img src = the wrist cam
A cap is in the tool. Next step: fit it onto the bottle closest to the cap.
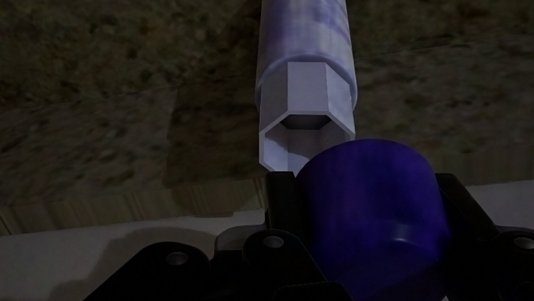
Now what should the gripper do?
Tilt the cap's tail end 3.5° left and 3.8° to the near side, pivoting on its leading end. Shift the cap 14.3 mm left and 13.4 mm to the far side. Then slide it straight on.
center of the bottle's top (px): (306, 148)
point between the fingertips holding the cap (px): (356, 202)
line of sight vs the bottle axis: 39.4°
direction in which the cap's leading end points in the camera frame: [-0.01, -0.67, 0.74]
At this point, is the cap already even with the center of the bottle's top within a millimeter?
no
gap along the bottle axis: 33.9 mm
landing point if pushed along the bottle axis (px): (351, 109)
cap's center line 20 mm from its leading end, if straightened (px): (368, 247)
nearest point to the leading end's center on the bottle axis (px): (309, 228)
